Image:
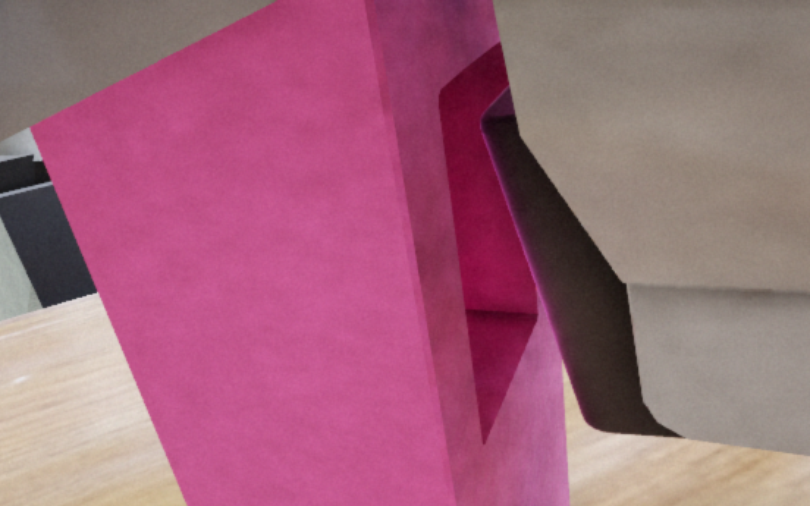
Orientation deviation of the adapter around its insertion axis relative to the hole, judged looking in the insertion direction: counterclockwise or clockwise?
counterclockwise

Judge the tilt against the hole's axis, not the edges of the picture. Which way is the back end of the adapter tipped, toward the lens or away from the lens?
Toward the lens

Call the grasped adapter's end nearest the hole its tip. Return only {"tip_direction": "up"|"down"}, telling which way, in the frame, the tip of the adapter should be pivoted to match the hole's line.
{"tip_direction": "up"}
